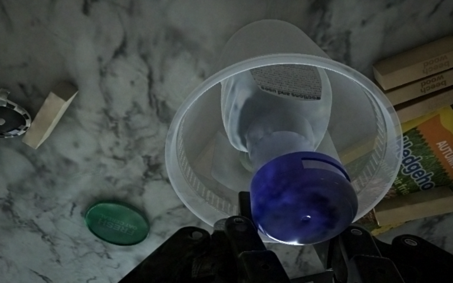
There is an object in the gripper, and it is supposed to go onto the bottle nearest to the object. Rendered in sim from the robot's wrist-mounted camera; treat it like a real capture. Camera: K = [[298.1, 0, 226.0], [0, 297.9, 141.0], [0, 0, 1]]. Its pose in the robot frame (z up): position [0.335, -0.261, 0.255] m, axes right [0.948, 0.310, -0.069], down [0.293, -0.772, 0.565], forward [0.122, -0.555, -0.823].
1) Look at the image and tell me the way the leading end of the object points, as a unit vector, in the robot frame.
[-0.07, 0.03, -1.00]
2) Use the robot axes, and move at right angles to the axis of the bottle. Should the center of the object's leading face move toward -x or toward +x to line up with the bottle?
-x
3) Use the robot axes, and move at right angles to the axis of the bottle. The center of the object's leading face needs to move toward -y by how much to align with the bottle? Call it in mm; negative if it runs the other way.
3
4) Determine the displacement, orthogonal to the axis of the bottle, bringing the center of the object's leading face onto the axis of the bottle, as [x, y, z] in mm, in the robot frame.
[-4.1, -2.8, 0.0]
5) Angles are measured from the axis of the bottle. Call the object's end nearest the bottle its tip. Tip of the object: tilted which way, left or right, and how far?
2° to the left
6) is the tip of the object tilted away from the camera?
no
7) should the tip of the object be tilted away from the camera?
yes
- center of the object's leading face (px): (298, 188)
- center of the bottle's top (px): (281, 157)
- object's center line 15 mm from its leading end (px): (305, 217)
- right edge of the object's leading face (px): (348, 180)
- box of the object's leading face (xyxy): [250, 151, 348, 218]
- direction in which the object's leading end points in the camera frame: [0.01, -0.61, 0.79]
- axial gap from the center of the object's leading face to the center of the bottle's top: 22 mm
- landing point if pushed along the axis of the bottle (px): (292, 155)
